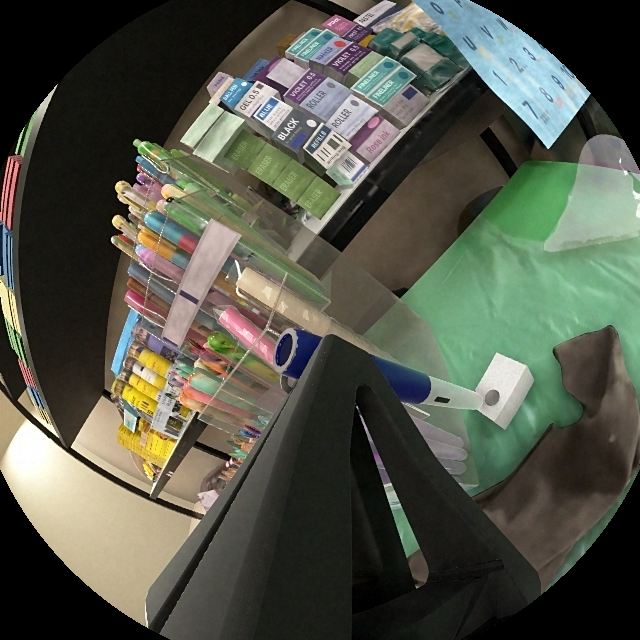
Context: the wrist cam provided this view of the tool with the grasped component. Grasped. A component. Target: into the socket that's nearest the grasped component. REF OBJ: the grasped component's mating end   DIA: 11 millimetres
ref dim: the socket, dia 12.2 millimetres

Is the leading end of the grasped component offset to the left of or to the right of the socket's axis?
Left
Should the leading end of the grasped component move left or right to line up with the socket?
Right
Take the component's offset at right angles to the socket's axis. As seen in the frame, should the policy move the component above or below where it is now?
Above
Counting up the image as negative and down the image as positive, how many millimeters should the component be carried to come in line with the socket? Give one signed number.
-5 mm
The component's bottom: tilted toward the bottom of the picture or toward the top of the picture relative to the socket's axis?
Up
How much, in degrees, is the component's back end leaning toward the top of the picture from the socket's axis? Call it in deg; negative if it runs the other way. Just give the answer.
-14
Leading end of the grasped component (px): (477, 401)
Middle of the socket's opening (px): (492, 397)
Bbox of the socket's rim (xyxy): [484, 389, 499, 405]
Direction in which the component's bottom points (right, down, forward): [0.79, 0.33, 0.51]
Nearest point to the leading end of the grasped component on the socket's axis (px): (483, 389)
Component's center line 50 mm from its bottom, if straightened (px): (440, 374)
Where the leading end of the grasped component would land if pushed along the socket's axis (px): (486, 409)
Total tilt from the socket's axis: 14°
